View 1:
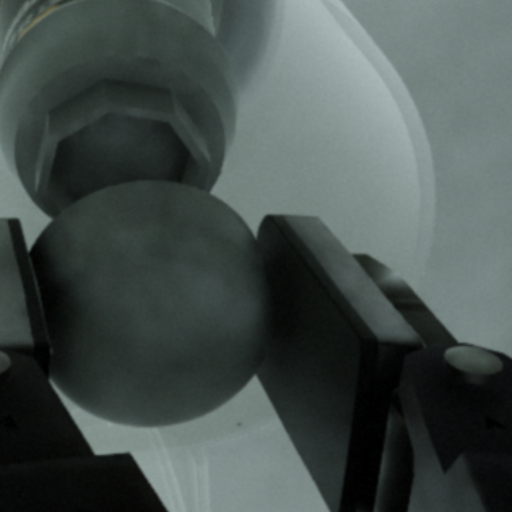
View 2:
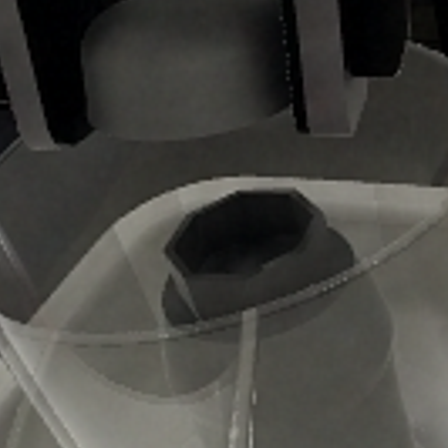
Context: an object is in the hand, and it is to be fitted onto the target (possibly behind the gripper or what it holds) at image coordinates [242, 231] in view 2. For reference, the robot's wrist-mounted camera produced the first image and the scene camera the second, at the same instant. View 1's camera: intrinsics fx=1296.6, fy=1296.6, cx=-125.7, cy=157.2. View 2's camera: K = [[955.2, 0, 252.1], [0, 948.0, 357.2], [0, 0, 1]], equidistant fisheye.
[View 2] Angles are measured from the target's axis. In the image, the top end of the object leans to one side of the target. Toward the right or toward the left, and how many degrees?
Toward the right, 7°

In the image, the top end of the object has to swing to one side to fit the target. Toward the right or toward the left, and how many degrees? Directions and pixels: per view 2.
Toward the left, 7°

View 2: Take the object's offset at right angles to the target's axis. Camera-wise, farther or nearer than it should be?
Nearer

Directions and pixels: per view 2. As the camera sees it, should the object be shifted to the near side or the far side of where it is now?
the far side
